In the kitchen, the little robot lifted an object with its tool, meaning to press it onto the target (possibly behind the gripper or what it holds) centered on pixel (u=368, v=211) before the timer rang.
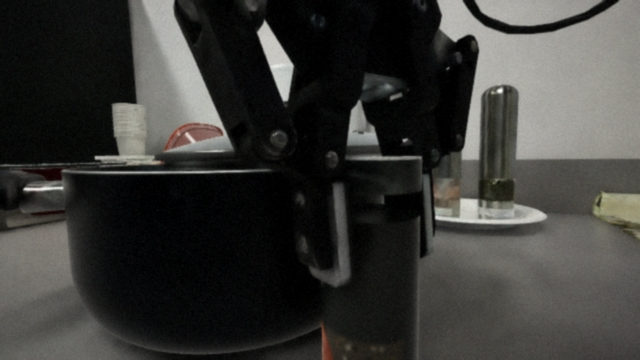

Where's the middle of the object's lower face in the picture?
[369, 188]
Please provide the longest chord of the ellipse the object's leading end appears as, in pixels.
101
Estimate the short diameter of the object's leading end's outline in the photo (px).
12
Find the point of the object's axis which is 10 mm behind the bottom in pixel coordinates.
[369, 163]
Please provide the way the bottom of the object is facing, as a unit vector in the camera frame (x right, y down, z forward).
[0.01, 1.00, 0.08]
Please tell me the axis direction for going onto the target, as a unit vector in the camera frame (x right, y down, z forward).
[0.01, 1.00, 0.08]
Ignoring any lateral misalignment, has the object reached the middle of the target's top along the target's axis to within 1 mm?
no
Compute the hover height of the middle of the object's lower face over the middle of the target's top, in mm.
10
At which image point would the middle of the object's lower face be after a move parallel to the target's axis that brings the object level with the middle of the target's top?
[369, 211]
